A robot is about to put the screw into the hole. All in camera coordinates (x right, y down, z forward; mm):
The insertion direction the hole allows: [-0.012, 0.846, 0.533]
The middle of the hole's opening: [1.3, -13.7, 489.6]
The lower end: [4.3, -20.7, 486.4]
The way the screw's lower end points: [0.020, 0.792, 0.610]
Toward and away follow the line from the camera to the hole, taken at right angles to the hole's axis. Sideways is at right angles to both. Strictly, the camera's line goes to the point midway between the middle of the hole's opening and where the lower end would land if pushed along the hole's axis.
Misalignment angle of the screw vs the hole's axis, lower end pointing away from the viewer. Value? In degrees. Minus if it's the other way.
5.4
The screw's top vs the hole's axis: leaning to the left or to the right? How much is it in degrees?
Left, 1.8 degrees
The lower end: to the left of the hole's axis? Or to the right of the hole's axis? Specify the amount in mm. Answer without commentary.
Right, 2.9 mm
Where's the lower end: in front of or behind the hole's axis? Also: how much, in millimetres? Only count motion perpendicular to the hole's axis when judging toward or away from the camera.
Behind, 1.1 mm
